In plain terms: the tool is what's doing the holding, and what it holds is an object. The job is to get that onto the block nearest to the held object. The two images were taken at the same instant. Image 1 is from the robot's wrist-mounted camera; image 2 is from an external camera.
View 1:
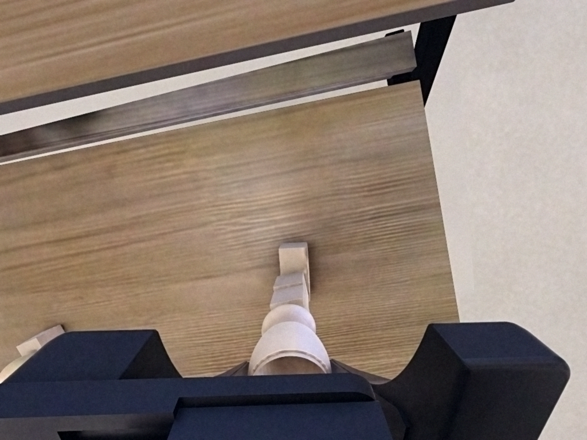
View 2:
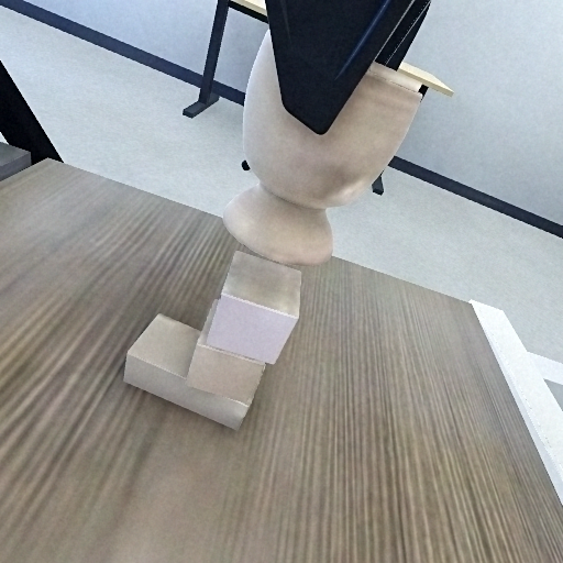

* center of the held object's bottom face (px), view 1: (288, 329)
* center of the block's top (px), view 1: (289, 317)
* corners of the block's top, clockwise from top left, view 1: (268, 305), (302, 298), (310, 330), (277, 336)
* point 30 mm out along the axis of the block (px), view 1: (286, 340)
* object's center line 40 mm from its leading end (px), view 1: (289, 366)
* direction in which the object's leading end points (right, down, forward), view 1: [-0.03, -0.12, 0.99]
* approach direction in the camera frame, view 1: [0.05, -0.14, 0.99]
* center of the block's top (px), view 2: (266, 280)
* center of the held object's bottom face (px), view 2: (278, 233)
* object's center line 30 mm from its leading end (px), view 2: (309, 152)
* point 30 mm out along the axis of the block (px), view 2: (293, 215)
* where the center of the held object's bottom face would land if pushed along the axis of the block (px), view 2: (260, 276)
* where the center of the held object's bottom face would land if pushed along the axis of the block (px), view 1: (290, 315)
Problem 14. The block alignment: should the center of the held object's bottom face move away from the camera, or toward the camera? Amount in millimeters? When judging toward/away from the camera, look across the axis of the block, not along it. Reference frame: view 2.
toward, 1 mm
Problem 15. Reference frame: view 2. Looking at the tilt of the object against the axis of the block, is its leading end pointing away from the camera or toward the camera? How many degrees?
toward, 5 deg
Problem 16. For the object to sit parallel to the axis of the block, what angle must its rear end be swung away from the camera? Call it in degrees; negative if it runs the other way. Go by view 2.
-5
